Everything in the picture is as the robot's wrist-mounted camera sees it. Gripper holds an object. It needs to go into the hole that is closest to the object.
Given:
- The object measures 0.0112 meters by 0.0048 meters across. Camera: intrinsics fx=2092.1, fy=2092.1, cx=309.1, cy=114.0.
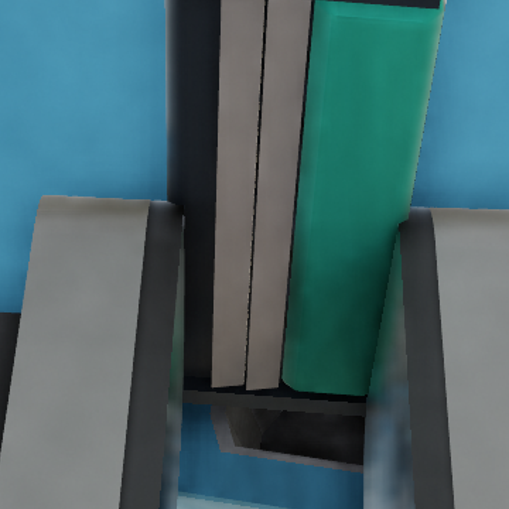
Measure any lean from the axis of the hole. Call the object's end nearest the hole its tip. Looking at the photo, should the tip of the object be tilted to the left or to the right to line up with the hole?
To the right.

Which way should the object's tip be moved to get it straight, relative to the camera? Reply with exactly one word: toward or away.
away

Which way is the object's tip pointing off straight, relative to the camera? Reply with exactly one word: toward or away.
toward

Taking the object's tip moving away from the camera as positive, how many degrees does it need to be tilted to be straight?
8°

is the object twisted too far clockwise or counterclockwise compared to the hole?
counterclockwise

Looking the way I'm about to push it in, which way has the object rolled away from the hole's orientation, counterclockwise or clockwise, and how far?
Counterclockwise, 7°.

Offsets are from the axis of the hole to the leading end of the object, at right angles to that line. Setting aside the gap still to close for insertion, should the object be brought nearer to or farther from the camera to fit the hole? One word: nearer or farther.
nearer

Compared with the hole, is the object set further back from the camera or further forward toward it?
Further back

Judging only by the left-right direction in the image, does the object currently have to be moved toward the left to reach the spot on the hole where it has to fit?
No

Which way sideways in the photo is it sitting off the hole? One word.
left
